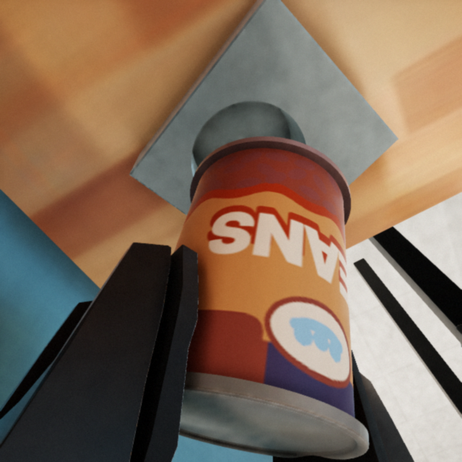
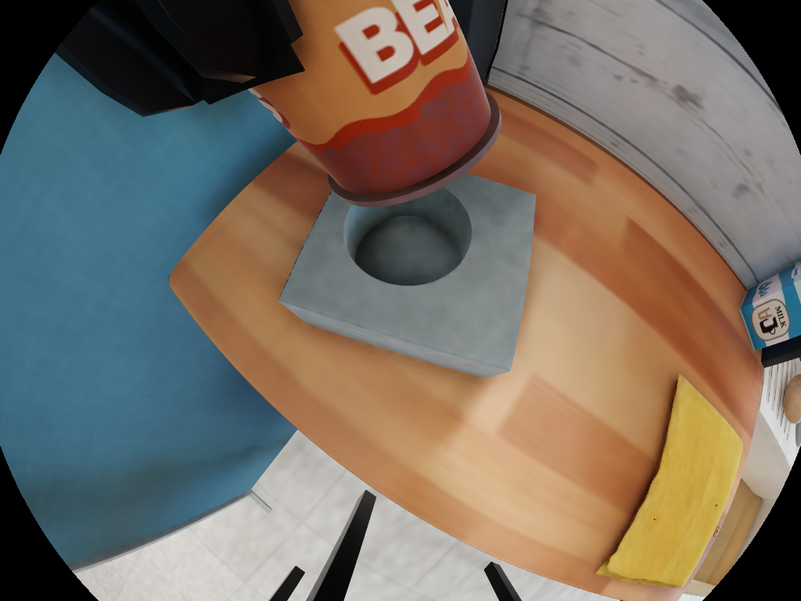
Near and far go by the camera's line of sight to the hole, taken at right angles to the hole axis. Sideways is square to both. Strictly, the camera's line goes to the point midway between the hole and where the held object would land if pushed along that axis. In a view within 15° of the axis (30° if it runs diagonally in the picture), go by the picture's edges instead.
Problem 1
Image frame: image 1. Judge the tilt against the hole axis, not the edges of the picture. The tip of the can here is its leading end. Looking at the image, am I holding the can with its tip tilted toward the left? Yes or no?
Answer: No
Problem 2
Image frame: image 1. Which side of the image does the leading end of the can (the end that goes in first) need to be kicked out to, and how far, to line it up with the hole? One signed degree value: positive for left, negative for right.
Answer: 22.3°
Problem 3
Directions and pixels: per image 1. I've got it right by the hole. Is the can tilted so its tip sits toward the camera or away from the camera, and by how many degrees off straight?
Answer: Tip toward the camera, 12.8°
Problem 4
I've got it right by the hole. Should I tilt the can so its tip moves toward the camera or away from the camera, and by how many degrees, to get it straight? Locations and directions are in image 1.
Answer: Tip away from the camera, 12.8°
